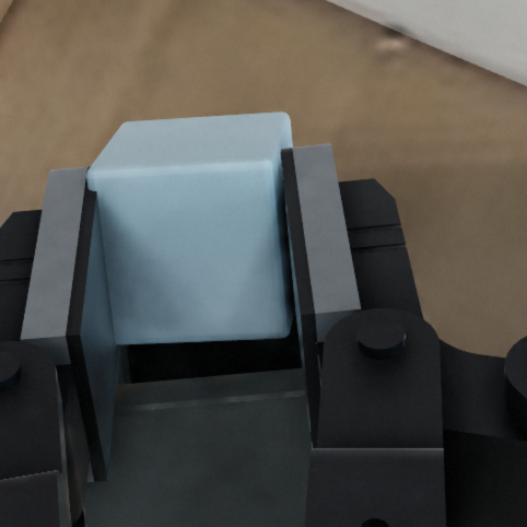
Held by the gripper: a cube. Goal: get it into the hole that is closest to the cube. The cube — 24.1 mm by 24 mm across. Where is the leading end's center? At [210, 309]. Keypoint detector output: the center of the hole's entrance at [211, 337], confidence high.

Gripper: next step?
Twist the cube 8° counterclockwise, as seen from its rear end. Move the cube 3 mm to the far side. Then guide it straight in.
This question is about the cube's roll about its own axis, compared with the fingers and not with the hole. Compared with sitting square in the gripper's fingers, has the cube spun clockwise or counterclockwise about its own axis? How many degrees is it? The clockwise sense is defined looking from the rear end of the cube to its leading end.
7° clockwise
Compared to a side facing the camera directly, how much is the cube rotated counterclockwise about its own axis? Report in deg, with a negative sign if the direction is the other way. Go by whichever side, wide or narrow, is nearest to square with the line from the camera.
-10
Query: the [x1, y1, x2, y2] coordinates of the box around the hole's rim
[110, 294, 311, 385]
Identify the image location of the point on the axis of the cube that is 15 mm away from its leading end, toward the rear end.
[199, 203]
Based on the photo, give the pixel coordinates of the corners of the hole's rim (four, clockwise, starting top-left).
[123, 311], [300, 294], [311, 367], [110, 385]
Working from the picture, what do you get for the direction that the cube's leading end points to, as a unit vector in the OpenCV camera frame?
[0.10, 0.96, 0.25]
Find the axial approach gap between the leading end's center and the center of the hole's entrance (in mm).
5
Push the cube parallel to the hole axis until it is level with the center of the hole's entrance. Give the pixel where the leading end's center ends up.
[214, 346]
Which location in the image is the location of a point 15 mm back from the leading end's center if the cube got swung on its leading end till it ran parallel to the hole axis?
[199, 203]
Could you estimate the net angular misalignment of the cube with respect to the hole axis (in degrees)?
0
